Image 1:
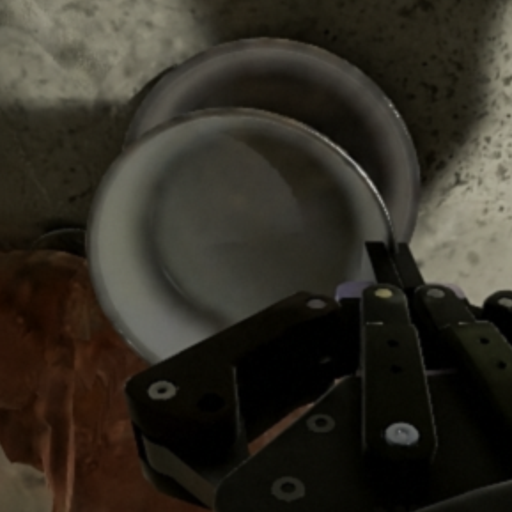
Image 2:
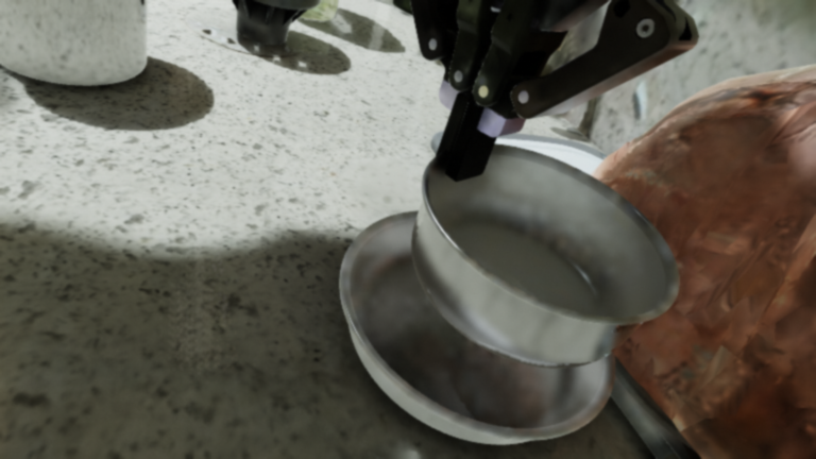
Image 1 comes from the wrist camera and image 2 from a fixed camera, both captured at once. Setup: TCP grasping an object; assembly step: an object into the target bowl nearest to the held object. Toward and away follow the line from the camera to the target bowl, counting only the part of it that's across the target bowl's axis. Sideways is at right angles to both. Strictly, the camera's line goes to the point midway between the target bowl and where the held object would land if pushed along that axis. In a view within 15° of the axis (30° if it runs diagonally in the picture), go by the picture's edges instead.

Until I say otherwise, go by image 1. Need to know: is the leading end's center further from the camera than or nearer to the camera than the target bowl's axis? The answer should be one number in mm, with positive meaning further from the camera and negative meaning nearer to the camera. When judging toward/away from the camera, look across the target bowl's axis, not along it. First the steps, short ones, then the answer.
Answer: Image 1: leading end at (252, 231), target bowl at (264, 197)
Image 2: leading end at (510, 284), target bowl at (481, 299)
Let g be the gap along the axis, d the offset away from image 1's camera, and s the offset to the right in image 1
s ≈ 0.7 mm
In image 1 it looks 14.7 mm out along the axis: 0.33 g + 0.94 d - 0.01 s = 14.7
In image 2 it looks 12.8 mm out along the axis: 0.77 g + 0.47 d + 0.43 s = 12.8
Solving: g = 8.5 mm, d = 12.7 mm
Final answer: 12.7

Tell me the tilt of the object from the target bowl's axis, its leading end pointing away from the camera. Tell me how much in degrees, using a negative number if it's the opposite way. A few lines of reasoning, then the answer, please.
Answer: If it were straight, the object would be seen about 24° from end-on
It's seen about 22° from end-on
Its rear end leans 24 - 22 = 2° nearer to the camera, so its leading end points further from the camera
Final answer: 2
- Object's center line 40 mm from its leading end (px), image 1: (235, 271)
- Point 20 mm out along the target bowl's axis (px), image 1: (257, 213)
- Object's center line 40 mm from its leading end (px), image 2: (548, 220)
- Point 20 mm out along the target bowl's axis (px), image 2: (499, 269)
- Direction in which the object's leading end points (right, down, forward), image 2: [-0.27, 0.75, 0.61]
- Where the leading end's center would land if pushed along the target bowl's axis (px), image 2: (502, 296)
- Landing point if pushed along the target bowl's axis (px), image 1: (255, 224)

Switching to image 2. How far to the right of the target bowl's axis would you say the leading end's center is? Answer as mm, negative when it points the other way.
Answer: 7.7

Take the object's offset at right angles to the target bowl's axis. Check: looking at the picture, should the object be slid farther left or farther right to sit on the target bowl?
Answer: Farther left
